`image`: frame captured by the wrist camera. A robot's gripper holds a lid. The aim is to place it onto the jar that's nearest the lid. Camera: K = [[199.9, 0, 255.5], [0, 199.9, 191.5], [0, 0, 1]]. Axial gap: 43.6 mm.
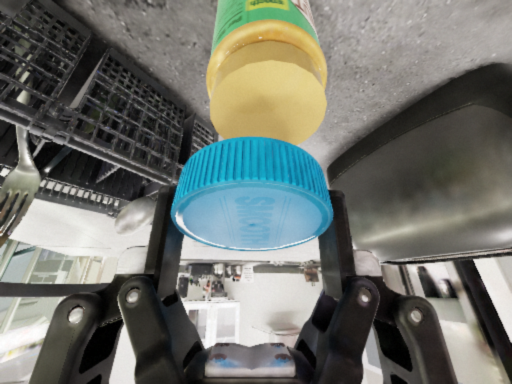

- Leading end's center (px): (252, 190)
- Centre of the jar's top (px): (267, 118)
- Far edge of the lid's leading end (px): (255, 221)
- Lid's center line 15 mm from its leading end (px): (252, 216)
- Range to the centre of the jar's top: 12.5 cm
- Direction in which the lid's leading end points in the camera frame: [0.00, -0.82, 0.57]
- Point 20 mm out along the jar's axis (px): (268, 145)
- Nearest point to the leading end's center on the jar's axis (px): (270, 184)
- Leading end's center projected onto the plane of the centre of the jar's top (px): (252, 126)
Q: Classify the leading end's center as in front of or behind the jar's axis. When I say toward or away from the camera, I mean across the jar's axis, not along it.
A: Behind
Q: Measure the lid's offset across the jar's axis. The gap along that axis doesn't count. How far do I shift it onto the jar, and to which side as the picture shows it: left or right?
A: 9.1 mm to the right
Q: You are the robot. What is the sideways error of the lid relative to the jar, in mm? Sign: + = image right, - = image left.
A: -9.1 mm
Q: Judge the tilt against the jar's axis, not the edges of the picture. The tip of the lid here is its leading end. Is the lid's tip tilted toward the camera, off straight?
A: No.
